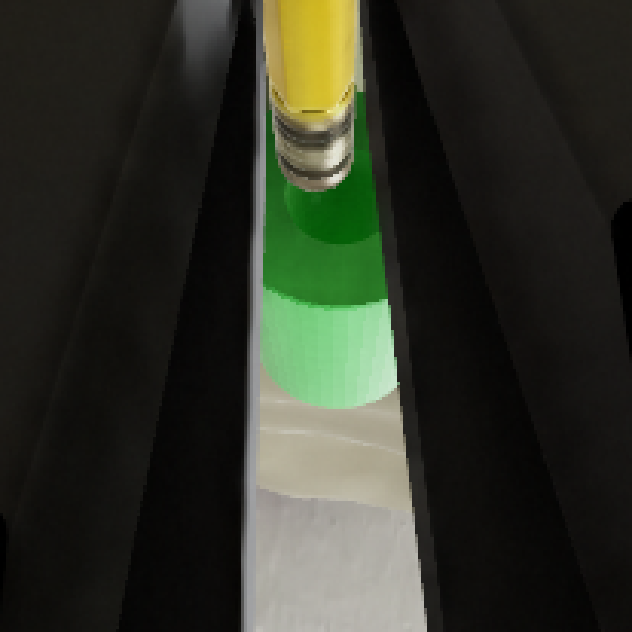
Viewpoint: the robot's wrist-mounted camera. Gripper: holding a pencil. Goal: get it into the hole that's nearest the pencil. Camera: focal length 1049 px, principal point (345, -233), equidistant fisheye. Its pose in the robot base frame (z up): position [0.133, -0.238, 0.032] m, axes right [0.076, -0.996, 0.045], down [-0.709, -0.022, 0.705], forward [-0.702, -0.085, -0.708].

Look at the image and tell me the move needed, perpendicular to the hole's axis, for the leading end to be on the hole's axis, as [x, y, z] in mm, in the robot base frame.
[0.2, -2.7, -0.1]
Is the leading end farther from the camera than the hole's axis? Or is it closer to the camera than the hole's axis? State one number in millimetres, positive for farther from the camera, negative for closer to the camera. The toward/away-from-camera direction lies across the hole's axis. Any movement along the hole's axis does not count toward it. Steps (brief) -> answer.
Leading end at (315, 161), hole at (340, 194)
Gap along the axis ≈ 9.9 mm
Pushed straight in, it lands at (316, 195)
Its miss has a component of 1.1 px closer to the camera
Scale that way ≈ 7.96 px/mm
Offset = 1.1 / 7.96 = 0.1 mm
Answer: -0.1
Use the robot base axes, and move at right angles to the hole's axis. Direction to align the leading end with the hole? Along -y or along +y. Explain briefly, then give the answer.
Move right ≈ 2.7 mm, along [0.07, -1.00, 0.03]
Move farther from the camera ≈ 0.1 mm, along [0.00, -0.03, -1.00]
y: 2.7 × -1.0 + 0.1 × -0.03 = -2.7 mm
Answer: -y
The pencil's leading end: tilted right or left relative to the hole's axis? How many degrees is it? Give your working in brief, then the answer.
Leading end at (315, 161)
30 mm back along its center line: (308, 13)
If it were straight, that would be at (311, 14)
The difference has a component of 2.8 px left
At about 12.22 px/mm, that's 2.8 / 12.22 = 0.2 mm
Its tail end leans asin(0.2 / 30) = 0° that way
Answer: 0°
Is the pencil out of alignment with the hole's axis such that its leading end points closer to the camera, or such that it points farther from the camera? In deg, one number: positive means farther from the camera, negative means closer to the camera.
0
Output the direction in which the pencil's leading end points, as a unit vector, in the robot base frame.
[-1.00, -0.07, 0.01]
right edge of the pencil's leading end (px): (353, 160)
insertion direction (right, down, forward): [-0.01, 0.71, 0.71]
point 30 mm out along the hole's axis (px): (342, 70)
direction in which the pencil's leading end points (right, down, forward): [0.00, 0.71, 0.70]
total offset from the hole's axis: 2.7 mm
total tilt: 1°
